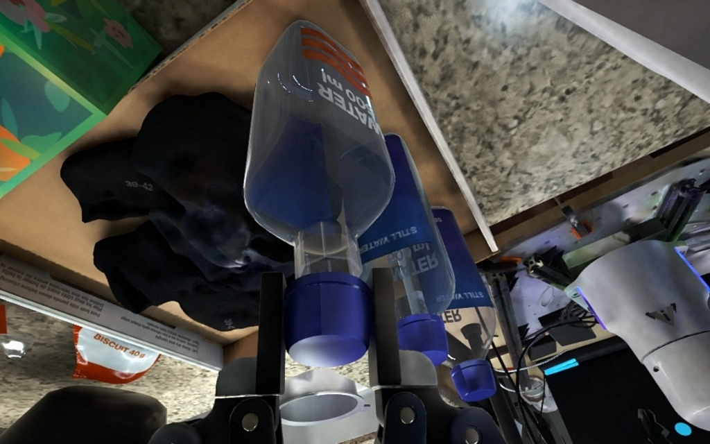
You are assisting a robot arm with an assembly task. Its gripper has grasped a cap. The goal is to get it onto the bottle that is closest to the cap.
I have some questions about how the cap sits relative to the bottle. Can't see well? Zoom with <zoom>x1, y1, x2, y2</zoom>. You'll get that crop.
<zoom>210, 200, 400, 390</zoom>
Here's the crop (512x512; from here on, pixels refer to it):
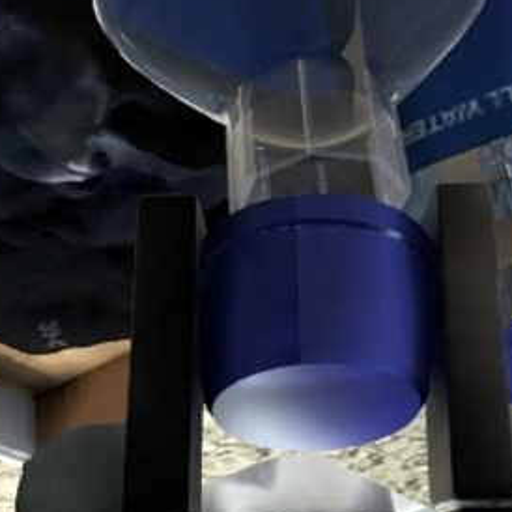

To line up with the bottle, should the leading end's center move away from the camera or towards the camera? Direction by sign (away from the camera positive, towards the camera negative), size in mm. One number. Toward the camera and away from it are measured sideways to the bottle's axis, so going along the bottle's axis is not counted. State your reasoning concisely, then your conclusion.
Leading end at (315, 254), bottle at (321, 205)
Gap along the axis ≈ 9.6 mm
Pushed straight on, it lands at (309, 196)
Its miss has a component of 10.4 px towards the camera
Scale that way ≈ 4.12 px/mm
Offset = 10.4 / 4.12 = 2.5 mm
Answer: 2.5

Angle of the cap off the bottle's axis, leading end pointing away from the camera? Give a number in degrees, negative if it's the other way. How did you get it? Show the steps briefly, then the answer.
If it were straight, the cap would be seen about 57° from end-on
It's seen about 59° from end-on
Its back end leans 59 - 57 = 2° away from the camera, so its leading end points towards the camera
Answer: -2

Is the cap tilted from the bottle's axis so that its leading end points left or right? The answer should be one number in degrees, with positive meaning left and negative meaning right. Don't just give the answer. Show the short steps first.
Leading end at (315, 254)
20 mm back along its center line: (317, 398)
If it were straight, that would be at (331, 395)
The difference has a component of 14.0 px left
At about 8.3 px/mm, that's 14.0 / 8.3 = 1.7 mm
Its back end leans asin(1.7 / 20) = 5° that way, so its leading end points right
Answer: -5
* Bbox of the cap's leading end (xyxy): [197, 186, 432, 312]
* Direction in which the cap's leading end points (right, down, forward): [-0.06, -0.74, 0.67]
